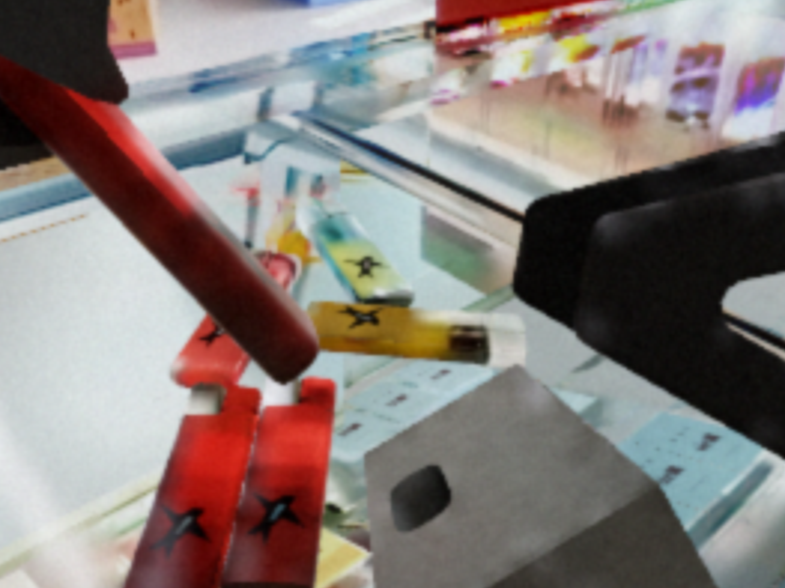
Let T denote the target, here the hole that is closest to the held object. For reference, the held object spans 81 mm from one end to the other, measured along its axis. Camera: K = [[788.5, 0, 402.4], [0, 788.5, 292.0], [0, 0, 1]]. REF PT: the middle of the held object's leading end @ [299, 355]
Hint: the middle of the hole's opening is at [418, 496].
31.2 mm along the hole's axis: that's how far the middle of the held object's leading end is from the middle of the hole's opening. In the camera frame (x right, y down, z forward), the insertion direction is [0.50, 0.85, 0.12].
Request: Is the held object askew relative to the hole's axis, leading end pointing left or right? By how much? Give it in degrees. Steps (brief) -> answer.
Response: Leading end at [299, 355]
50 mm back along its center line: [88, 129]
If it were straight, that would be at [143, 101]
The difference has a component of 58.4 px left
At about 6.31 px/mm, that's 58.4 / 6.31 = 9.3 mm
Its rear end leans asin(9.3 / 50) = 11° that way, so its leading end points right
Final answer: right, 11°
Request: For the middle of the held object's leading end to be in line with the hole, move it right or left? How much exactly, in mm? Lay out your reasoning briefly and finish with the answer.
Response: Leading end at [299, 355], hole at [418, 496]
Gap along the axis ≈ 31.2 mm
Pushed straight in, it lands at [390, 502]
Its miss has a component of 27.8 px left
Scale that way ≈ 5.72 px/mm
Offset = 27.8 / 5.72 = 4.9 mm
Final answer: right, 4.9 mm
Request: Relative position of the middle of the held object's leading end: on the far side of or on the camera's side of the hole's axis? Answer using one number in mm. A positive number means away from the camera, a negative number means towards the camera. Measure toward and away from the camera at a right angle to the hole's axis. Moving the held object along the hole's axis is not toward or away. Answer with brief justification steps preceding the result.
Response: Leading end at [299, 355], hole at [418, 496]
Gap along the axis ≈ 31.2 mm
Pushed straight in, it lands at [390, 502]
Its miss has a component of 10.5 px away from the camera
Scale that way ≈ 1.96 px/mm
Offset = 10.5 / 1.96 = 5.4 mm
Final answer: 5.4
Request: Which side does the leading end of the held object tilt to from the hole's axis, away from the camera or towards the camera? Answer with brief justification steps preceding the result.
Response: If it were straight, the held object would be seen about 83° from end-on
It's seen about 75° from end-on
Its rear end leans 83 - 75 = 8° towards the camera, so its leading end points away from the camera
Final answer: away
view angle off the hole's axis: 70°
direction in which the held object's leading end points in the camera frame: [0.62, 0.73, 0.29]
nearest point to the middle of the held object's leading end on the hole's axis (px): [325, 343]
